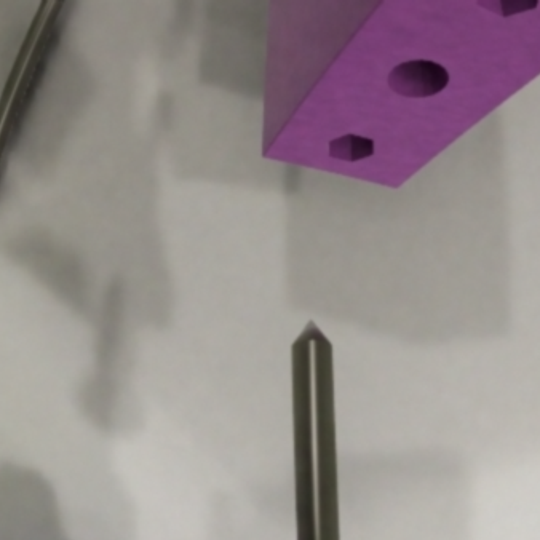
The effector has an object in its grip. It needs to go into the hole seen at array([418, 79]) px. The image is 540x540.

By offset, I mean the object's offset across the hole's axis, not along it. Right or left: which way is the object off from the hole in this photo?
It's off to the left.
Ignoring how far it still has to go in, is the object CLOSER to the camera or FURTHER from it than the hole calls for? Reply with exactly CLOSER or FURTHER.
CLOSER
